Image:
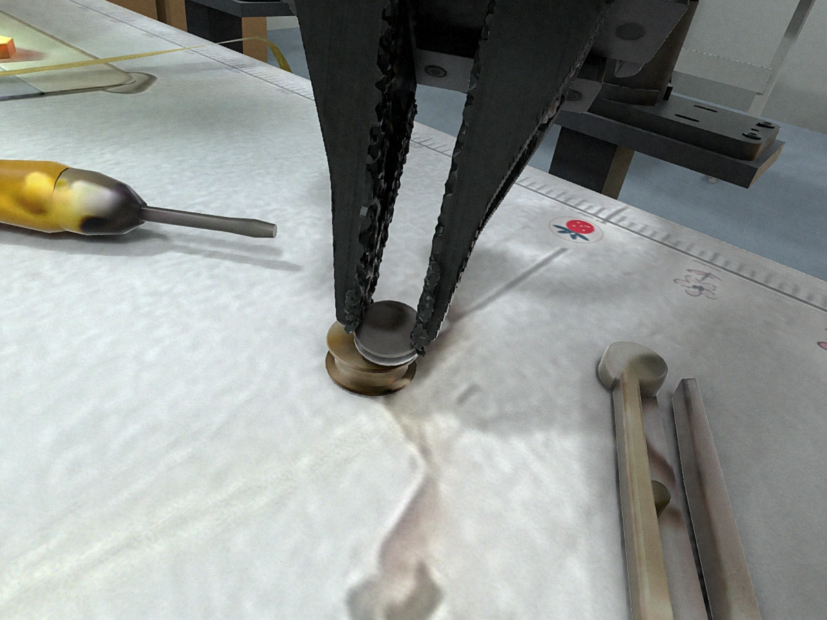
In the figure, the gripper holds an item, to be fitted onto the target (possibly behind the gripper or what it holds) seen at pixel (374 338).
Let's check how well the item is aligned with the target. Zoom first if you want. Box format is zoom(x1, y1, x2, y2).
zoom(300, 260, 490, 450)
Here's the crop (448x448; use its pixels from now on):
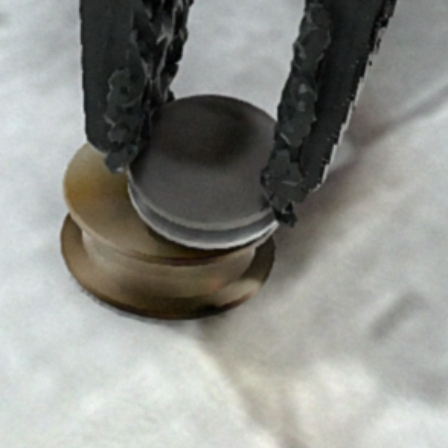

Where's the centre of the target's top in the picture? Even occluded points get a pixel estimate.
(175, 185)

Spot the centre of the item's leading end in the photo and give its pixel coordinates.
(210, 181)

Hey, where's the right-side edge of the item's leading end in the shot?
(292, 189)

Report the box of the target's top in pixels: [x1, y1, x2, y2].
[63, 119, 283, 260]

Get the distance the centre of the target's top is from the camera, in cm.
14.1 cm

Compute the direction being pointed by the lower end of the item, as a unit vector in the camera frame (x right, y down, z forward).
[-0.08, 0.65, 0.76]

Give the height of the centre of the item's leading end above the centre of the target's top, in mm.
3.6 mm

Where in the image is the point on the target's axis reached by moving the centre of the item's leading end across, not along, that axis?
(178, 158)

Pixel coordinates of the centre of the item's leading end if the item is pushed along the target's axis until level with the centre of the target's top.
(206, 208)

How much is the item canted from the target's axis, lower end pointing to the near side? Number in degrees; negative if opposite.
-14

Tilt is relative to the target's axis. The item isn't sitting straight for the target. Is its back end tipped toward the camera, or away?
Toward

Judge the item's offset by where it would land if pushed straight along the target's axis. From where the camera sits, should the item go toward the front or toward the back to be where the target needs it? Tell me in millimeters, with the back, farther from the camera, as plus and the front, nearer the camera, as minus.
+3.2 mm

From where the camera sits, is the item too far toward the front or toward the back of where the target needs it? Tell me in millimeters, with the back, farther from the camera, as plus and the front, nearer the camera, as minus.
-3.2 mm

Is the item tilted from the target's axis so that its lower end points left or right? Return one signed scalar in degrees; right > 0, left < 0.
2

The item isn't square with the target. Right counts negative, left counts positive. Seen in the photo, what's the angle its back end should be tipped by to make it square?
-2°

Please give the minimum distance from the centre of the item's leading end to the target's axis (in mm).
4.8 mm
